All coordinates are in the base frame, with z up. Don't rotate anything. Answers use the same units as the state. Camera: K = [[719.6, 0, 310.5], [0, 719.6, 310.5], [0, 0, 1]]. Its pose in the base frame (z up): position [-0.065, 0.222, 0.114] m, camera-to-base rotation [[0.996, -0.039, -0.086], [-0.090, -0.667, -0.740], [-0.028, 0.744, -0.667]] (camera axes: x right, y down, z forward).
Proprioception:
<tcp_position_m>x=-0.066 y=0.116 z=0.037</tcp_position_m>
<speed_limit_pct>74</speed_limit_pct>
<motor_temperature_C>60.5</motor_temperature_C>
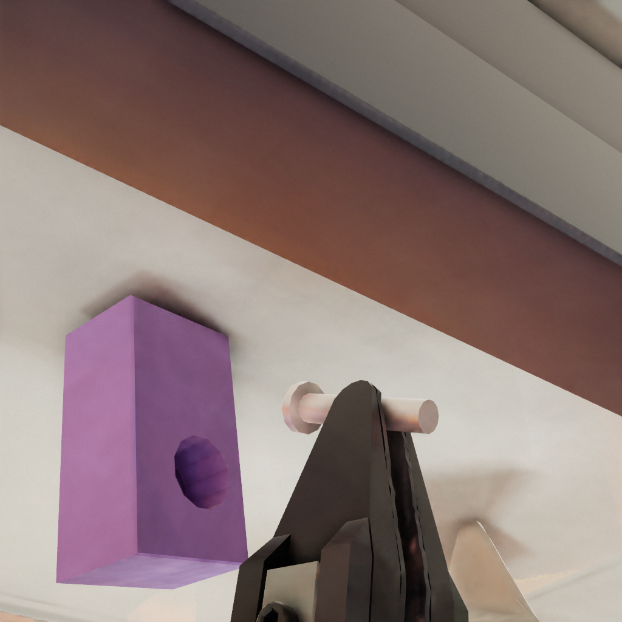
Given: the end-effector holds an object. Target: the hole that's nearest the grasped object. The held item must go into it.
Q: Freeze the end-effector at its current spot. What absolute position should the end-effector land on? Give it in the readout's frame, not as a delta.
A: x=-0.066 y=0.116 z=0.037

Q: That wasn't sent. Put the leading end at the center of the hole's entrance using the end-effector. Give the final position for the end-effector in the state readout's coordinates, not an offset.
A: x=-0.088 y=0.098 z=0.040
